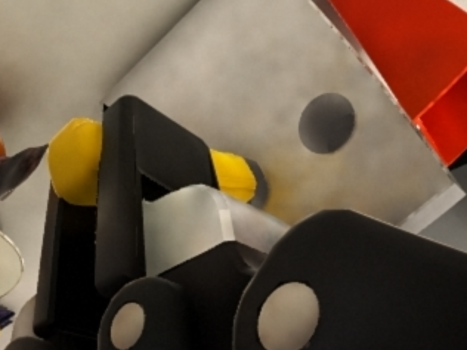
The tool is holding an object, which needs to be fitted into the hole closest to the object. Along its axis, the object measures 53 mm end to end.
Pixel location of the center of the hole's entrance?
(240, 190)
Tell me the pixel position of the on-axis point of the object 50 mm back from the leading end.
(78, 159)
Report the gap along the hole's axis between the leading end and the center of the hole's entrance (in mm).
1 mm
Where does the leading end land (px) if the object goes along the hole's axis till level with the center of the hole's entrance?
(237, 183)
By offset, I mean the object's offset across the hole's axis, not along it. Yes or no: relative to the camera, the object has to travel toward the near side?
Yes
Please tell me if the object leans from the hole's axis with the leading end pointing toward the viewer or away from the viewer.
away
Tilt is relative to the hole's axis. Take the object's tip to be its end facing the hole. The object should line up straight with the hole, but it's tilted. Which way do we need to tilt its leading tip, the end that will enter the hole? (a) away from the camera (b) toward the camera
b
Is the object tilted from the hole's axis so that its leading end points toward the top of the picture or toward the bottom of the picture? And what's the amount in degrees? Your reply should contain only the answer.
up, 5 degrees
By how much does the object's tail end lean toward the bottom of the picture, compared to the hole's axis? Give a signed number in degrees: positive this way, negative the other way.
5
